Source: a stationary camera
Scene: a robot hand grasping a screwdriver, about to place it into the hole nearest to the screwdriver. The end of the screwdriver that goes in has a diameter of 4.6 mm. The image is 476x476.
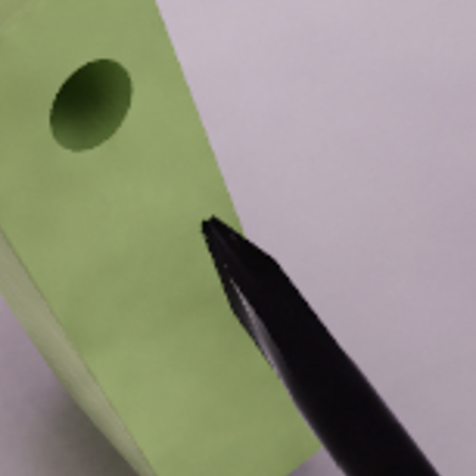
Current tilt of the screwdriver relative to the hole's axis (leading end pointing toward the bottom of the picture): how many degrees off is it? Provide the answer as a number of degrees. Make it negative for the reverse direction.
-9

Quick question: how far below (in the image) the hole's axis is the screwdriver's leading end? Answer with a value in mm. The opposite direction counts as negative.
+0.7

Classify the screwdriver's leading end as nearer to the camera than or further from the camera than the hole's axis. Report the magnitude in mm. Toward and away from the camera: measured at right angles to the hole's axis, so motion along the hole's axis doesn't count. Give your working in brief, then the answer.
Leading end at (208, 223), hole at (91, 106)
Gap along the axis ≈ 12.6 mm
Pushed straight in, it lands at (115, 141)
Its miss has a component of 40.1 px further from the camera
Scale that way ≈ 9.67 px/mm
Offset = 40.1 / 9.67 = 4.1 mm
=> further, 4.1 mm

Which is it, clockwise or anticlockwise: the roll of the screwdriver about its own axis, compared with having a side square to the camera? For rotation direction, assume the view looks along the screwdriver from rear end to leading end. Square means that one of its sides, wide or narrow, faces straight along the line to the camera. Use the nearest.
clockwise
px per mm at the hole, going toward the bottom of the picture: 14.2
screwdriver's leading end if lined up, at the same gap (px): (186, 189)
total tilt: 9 deg
